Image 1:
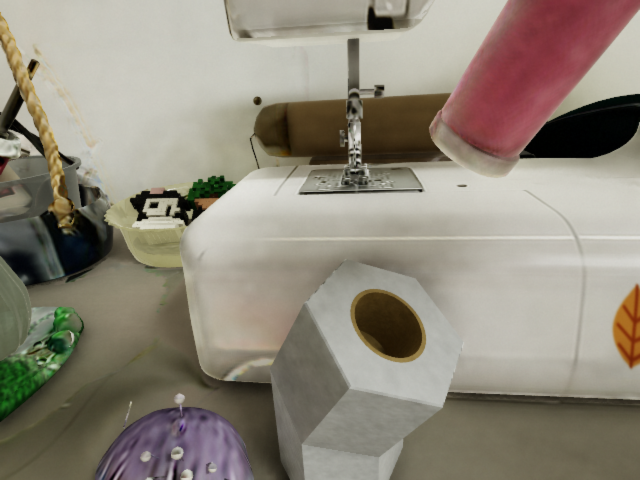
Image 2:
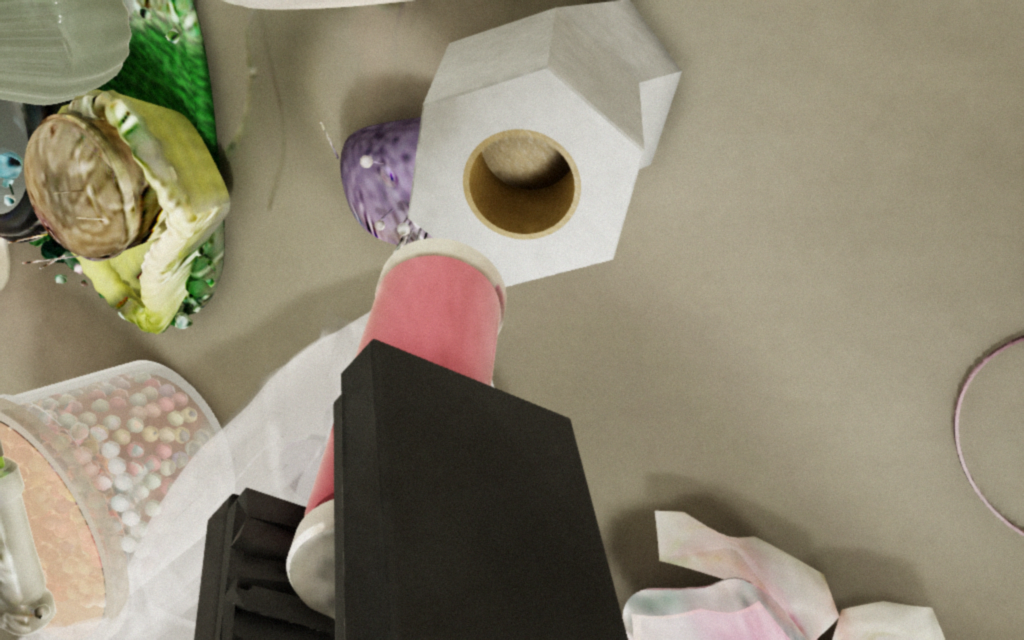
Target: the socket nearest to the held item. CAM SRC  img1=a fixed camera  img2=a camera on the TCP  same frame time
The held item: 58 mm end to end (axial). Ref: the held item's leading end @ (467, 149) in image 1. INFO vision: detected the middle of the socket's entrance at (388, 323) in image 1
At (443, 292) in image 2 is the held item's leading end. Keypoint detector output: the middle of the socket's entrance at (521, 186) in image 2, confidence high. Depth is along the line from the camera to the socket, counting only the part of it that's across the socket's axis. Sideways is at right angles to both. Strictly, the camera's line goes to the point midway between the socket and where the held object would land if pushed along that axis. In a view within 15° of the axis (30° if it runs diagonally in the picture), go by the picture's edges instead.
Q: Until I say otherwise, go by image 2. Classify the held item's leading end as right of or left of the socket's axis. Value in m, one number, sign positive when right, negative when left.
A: -0.0100
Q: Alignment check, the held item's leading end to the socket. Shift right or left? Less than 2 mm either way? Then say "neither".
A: Right
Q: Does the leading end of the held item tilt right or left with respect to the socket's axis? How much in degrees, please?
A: Left, 1 degree
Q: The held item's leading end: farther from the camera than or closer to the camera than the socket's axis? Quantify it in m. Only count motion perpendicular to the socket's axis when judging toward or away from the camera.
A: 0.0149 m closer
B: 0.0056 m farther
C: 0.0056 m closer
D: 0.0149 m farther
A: C
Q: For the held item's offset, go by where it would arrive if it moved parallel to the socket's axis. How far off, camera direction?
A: 5.6 mm too close to the camera.
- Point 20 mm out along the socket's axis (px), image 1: (422, 281)
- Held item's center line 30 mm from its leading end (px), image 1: (566, 11)
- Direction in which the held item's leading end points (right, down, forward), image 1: [-0.34, 0.67, 0.66]
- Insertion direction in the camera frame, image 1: [-0.34, 0.70, 0.63]
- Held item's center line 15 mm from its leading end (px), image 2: (430, 349)
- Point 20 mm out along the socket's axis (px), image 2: (514, 232)
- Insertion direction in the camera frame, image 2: [0.08, -0.56, 0.82]
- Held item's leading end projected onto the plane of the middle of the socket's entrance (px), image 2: (480, 152)
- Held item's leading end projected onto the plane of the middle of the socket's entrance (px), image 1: (369, 293)
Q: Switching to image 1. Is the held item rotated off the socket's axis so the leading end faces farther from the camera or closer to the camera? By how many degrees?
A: Farther, 2 degrees
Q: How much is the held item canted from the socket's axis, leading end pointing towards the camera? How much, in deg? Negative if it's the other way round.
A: -2
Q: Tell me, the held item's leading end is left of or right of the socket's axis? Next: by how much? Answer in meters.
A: Left, 0.0101 m
